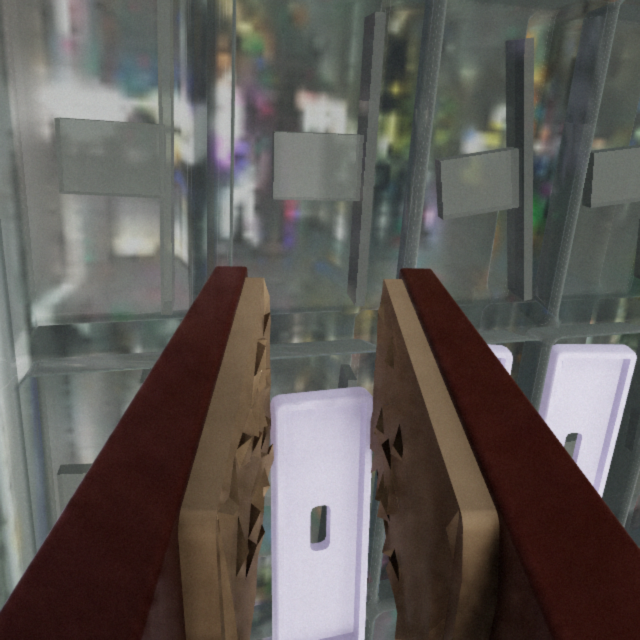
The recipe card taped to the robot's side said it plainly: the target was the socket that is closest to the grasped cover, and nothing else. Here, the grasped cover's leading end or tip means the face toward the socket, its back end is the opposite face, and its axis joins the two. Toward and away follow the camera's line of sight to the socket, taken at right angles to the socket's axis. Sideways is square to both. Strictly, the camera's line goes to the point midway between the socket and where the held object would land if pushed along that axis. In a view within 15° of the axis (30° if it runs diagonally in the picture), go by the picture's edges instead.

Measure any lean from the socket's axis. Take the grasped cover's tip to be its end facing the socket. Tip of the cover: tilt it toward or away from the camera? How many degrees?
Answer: Toward, 5°
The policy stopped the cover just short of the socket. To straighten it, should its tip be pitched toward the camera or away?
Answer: Its tip should be pitched toward the camera.
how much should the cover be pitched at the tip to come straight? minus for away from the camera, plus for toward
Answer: +5°
